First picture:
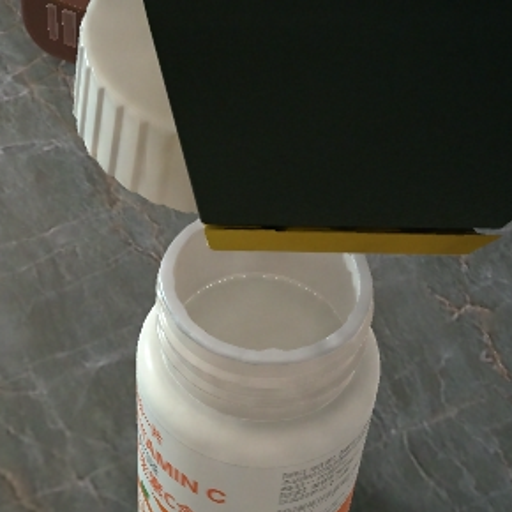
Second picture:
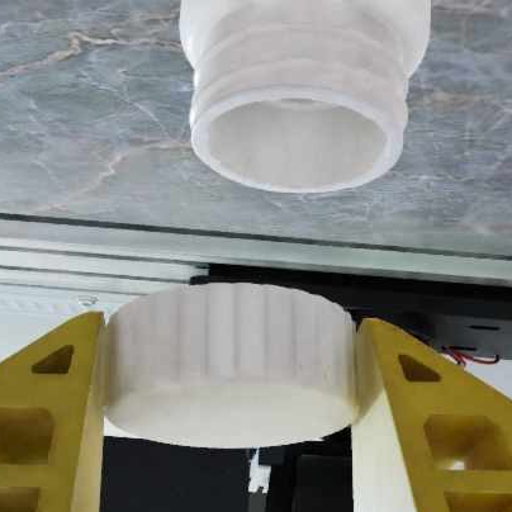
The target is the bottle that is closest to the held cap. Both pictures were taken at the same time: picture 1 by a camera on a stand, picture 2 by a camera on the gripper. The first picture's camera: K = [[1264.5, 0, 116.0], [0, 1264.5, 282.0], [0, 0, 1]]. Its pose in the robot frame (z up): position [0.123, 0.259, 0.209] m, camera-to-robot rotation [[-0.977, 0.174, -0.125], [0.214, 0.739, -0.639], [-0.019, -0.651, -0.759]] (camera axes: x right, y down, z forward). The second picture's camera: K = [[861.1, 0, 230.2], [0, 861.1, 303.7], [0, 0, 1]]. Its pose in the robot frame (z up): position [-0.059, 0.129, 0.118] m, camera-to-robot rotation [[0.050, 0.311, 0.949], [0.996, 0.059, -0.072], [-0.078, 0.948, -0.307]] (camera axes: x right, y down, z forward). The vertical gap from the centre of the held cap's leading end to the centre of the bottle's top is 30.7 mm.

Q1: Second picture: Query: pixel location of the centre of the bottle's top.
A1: (296, 148)
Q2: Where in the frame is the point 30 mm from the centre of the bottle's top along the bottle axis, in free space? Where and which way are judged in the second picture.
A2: (285, 317)
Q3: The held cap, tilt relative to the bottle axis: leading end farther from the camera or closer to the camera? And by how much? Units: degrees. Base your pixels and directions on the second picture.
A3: Farther, 5°
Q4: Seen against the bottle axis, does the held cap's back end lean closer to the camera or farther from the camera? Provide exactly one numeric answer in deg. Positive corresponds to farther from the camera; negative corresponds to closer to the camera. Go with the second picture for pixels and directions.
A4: -5
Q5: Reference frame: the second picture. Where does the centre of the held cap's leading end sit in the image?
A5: (230, 333)
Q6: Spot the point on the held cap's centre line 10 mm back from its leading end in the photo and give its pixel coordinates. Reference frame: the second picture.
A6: (231, 390)
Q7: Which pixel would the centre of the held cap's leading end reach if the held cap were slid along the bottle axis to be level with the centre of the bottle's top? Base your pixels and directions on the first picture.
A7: (202, 247)
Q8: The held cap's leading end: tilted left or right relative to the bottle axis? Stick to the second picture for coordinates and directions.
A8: Left
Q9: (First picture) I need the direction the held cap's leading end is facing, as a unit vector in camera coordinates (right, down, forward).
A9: [-0.08, 0.60, 0.80]
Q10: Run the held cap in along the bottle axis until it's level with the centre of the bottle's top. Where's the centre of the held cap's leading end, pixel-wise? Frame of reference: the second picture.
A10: (244, 169)
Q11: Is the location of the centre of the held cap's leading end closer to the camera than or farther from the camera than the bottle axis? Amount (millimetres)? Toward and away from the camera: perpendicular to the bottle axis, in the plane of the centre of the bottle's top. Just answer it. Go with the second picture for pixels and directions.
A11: Farther, 9.0 mm
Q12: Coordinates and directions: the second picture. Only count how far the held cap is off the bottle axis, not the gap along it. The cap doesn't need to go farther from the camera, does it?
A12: No, it doesn't.
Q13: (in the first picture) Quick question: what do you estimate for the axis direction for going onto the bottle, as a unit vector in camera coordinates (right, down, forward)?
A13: [0.02, 0.65, 0.76]
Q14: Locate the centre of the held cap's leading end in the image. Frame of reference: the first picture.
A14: (209, 112)
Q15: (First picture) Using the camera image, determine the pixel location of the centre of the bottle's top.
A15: (266, 277)
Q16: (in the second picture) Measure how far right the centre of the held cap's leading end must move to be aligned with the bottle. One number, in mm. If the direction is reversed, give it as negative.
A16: 8.7
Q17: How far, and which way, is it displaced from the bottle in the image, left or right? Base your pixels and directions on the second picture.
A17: 8.7 mm left
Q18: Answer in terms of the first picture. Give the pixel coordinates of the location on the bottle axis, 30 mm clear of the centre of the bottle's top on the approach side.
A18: (280, 146)
